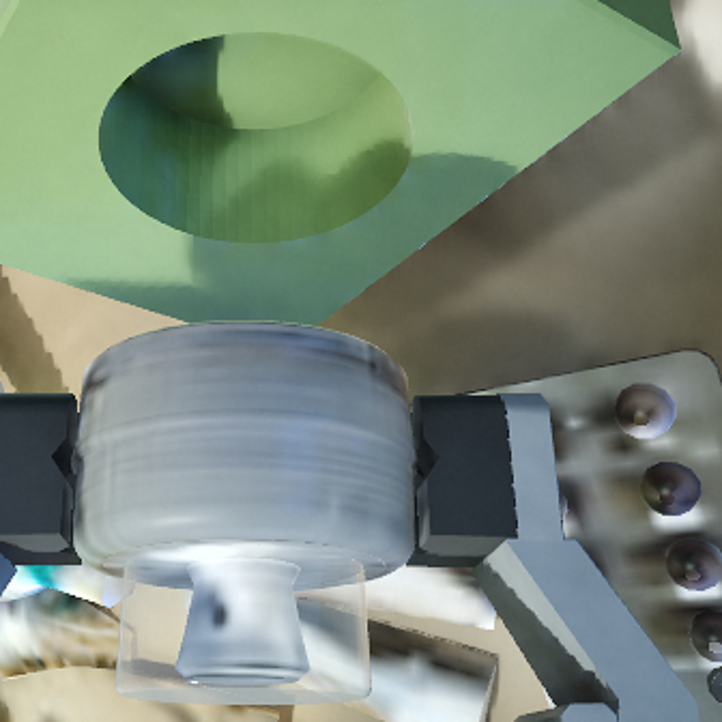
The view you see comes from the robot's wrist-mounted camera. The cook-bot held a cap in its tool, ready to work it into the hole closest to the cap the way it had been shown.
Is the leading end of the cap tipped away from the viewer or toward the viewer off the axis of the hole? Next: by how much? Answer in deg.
7° toward

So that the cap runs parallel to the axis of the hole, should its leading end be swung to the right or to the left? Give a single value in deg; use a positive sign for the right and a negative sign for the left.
0

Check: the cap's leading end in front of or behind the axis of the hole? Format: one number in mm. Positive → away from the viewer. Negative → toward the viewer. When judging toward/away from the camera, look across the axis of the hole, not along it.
+5

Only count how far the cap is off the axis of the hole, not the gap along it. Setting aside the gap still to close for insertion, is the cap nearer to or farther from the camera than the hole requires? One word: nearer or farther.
farther

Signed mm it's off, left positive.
1 mm

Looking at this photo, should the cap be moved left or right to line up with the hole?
It should be moved right.

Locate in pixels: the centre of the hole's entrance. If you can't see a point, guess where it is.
[255, 151]

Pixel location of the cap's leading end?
[244, 382]

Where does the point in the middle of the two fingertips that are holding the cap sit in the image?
[244, 399]

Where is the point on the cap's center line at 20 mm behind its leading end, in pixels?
[243, 542]

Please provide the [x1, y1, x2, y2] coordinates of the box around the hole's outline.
[98, 32, 413, 243]

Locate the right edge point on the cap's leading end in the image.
[405, 383]

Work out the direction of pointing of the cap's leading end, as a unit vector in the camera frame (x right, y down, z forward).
[0.01, -0.94, 0.35]

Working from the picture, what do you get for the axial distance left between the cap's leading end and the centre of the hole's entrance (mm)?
33

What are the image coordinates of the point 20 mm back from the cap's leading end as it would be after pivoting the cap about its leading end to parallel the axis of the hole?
[243, 536]

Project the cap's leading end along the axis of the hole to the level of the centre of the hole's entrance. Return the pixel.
[245, 173]
